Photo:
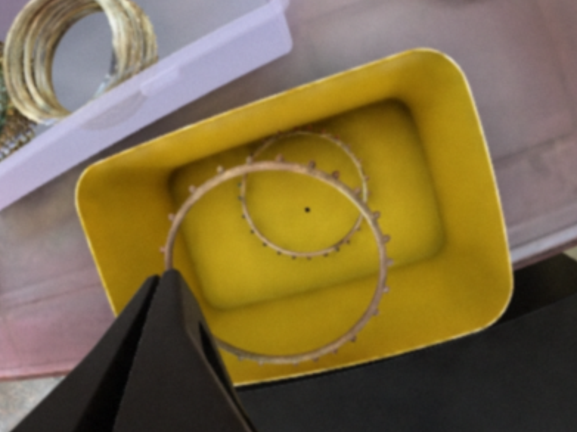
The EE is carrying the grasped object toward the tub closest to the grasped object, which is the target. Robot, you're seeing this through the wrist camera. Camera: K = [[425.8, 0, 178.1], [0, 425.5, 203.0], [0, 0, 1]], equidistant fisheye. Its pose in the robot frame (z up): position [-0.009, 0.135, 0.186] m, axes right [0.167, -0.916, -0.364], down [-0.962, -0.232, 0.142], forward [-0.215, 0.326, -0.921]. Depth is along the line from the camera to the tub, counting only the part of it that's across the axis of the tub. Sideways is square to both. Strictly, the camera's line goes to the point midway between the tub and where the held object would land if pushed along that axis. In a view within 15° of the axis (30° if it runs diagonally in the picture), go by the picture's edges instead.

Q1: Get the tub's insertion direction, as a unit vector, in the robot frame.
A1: [0.00, 0.00, -1.00]
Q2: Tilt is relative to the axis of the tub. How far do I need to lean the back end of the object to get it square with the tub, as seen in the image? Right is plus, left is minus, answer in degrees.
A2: -8.4°
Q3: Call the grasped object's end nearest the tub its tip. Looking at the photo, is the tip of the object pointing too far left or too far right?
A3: It's pointing too far left.
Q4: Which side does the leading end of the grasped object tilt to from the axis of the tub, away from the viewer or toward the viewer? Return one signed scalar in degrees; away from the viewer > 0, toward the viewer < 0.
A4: -7.1
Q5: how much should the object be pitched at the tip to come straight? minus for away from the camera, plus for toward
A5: -7.1°
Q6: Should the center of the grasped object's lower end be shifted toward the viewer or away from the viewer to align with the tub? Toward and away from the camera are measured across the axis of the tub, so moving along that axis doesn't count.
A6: toward
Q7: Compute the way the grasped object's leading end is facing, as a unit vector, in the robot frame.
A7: [0.15, 0.11, -0.98]
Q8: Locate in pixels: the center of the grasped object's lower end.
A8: (274, 270)
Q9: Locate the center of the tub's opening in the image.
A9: (286, 245)
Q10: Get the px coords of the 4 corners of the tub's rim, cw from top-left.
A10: (71, 177), (448, 42), (512, 316), (147, 390)
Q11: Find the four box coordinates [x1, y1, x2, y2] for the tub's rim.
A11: [71, 42, 512, 390]
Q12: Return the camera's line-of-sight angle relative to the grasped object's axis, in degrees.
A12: 27.5°
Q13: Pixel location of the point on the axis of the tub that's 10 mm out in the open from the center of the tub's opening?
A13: (281, 254)
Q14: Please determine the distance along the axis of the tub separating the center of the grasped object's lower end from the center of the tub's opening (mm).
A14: 18.8 mm
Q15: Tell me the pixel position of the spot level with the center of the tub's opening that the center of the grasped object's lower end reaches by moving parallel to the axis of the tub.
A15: (284, 251)
